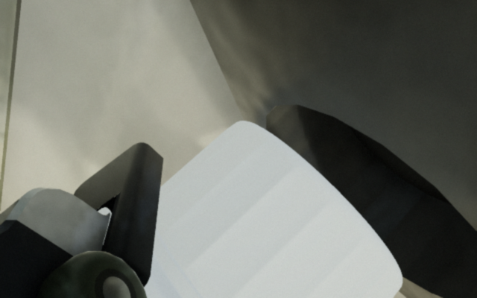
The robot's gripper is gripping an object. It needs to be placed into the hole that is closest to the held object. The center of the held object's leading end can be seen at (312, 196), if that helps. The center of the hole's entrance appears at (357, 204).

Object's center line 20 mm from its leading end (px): (259, 248)
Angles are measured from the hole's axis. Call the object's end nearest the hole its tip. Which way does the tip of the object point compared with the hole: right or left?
Right
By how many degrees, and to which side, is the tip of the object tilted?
2° to the right
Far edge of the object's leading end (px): (306, 209)
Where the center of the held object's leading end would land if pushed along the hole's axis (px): (320, 188)
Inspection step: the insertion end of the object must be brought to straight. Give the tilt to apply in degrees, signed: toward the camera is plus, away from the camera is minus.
-5°
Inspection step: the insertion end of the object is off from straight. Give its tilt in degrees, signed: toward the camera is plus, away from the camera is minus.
5°
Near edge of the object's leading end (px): (324, 173)
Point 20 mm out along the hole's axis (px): (298, 267)
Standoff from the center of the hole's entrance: 3.1 mm
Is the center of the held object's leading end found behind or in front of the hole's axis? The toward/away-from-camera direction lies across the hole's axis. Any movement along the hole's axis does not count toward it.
Behind
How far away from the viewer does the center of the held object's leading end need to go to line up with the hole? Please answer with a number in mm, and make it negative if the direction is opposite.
-11.0
